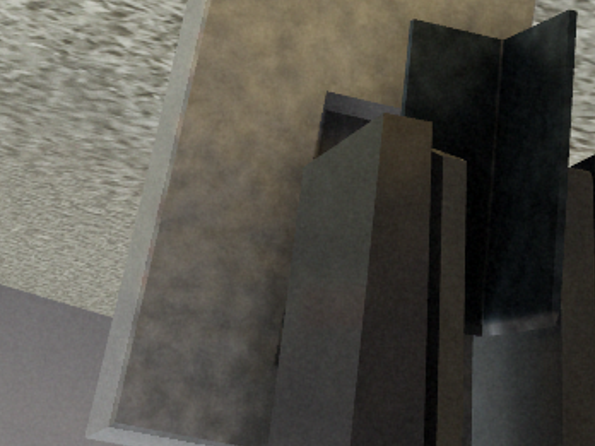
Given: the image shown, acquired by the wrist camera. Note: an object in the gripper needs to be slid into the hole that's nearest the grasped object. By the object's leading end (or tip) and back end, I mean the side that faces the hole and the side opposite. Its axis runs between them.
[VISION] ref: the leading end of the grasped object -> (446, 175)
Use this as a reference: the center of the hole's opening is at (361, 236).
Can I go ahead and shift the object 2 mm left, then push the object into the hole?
Not yet. That move goes the wrong way. Swing the object's back end 9.5 degrees left, pivoting on its leading end. Turn it 4.2 degrees clockwise, as seen from its back end. Shift the object 2 mm right. Then guide it straight in.

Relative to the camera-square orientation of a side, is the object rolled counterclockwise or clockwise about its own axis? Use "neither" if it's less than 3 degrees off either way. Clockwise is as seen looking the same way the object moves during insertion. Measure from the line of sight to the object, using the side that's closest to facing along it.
clockwise

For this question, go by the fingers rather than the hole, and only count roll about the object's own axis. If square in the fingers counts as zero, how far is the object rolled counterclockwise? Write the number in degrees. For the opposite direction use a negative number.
-0.7

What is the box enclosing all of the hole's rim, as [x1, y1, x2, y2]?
[273, 90, 440, 390]

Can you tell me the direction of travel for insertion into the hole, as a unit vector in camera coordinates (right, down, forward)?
[-0.29, 0.37, 0.89]

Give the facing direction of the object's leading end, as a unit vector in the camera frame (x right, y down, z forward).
[-0.44, 0.32, 0.84]

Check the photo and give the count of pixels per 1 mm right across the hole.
9.5

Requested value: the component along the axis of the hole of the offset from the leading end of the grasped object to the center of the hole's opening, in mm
35 mm

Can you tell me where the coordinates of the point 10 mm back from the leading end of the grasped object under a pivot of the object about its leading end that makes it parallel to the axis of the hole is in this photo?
(484, 151)
